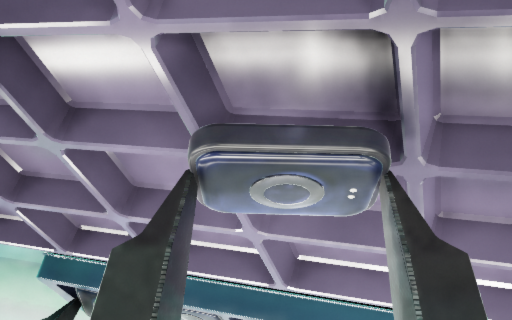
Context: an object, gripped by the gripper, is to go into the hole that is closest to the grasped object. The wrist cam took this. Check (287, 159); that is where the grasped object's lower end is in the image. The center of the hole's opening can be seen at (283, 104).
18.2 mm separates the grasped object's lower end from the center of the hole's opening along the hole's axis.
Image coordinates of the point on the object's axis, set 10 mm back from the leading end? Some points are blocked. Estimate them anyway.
(286, 192)
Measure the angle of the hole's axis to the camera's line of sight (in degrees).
52
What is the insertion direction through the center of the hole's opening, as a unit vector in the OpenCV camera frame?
[0.26, -0.81, 0.52]
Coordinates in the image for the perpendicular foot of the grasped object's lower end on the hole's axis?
(267, 154)
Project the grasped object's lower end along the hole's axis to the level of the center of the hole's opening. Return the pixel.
(301, 109)
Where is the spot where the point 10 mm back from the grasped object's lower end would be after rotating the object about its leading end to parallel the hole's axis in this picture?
(278, 190)
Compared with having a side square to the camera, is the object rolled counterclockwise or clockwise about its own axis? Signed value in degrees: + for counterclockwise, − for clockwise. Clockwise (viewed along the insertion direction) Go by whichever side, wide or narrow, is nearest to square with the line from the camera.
-2
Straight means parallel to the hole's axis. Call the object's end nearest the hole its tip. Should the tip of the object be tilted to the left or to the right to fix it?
The tip should be tilted to the right.
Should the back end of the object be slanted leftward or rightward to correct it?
It should be slanted leftward.
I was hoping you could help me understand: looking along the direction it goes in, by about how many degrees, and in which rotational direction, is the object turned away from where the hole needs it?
16° clockwise
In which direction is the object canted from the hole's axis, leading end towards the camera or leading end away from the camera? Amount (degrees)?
2° towards
